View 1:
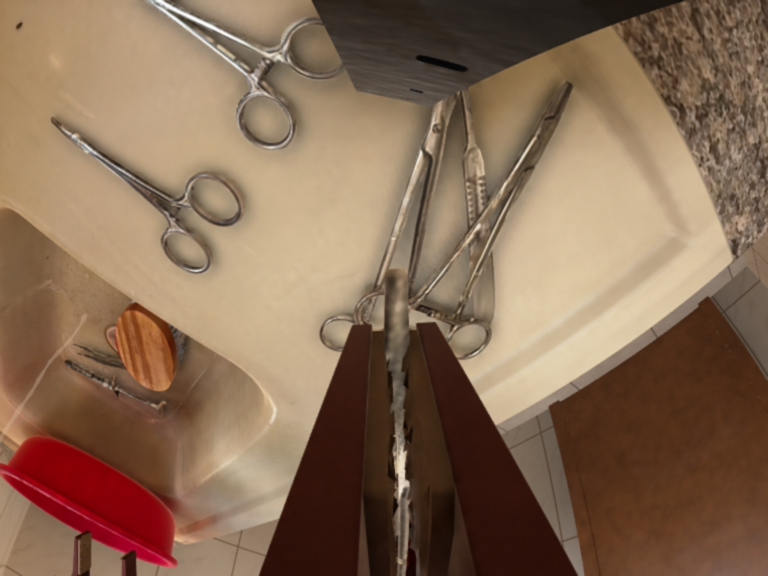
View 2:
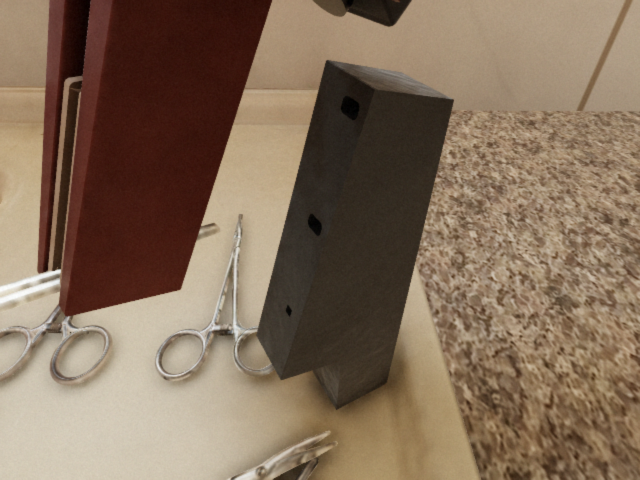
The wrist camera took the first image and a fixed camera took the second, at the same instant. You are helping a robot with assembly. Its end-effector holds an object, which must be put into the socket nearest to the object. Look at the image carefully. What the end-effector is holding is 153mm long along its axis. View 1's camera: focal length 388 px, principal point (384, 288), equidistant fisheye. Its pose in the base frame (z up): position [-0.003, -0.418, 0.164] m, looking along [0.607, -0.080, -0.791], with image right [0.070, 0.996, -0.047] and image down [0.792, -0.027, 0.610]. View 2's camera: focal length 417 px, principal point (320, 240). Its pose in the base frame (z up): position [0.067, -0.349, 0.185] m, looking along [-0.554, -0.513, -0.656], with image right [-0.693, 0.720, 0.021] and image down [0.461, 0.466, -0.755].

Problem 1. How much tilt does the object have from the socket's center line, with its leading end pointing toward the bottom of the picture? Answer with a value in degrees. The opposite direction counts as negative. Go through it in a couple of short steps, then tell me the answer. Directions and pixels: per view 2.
Leading end at (217, 227)
30 mm back along its center line: (86, 270)
If it were straight, that would be at (75, 239)
The difference has a component of 31.7 px toward the bottom of the picture
At about 5.02 px/mm, that's 31.7 / 5.02 = 6.3 mm
Its rear end leans asin(6.3 / 30) = 12° that way, so its leading end points toward the top of the picture
Final answer: -12
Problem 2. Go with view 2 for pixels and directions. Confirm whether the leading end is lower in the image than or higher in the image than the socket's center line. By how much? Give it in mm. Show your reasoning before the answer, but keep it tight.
Leading end at (217, 227), socket at (314, 224)
Gap along the axis ≈ 28.8 mm
Pushed straight in, it lands at (316, 218)
Its miss has a component of 6.0 px toward the top of the picture
Scale that way ≈ 3.55 px/mm
Offset = 6.0 / 3.55 = 1.7 mm
Final answer: higher, 1.7 mm
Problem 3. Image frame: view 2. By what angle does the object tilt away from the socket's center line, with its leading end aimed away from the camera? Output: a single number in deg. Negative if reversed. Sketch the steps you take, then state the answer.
If it were straight, the object would be seen about 70° from end-on
It's seen about 62° from end-on
Its rear end leans 70 - 62 = 8° nearer to the camera, so its leading end points further from the camera
Final answer: 8
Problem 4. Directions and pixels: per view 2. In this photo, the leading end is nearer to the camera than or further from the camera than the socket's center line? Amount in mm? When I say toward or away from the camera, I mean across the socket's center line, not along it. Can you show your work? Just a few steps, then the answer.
View 2: leading end at (217, 227), socket at (314, 224)
View 1: leading end at (395, 269), socket at (441, 63)
Let g be the gap along the axis, d the offset away from view 2's camera, and s the offset downward in view 2
s ≈ -1.7 mm
In view 2 it looks 23.4 mm out along the axis: 0.84 g + 0.54 d = 23.4
In view 1 it looks 0.4 mm across the axis (right is positive): -0.87 d + 0.5 s = 0.4
Solving: g = 28.8 mm, d = -1.4 mm
Final answer: nearer, 1.4 mm
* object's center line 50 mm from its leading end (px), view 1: (397, 482)
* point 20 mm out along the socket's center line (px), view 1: (408, 205)
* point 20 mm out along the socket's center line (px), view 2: (249, 231)
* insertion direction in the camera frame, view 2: [0.83, -0.10, 0.55]
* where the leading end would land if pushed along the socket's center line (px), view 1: (445, 60)
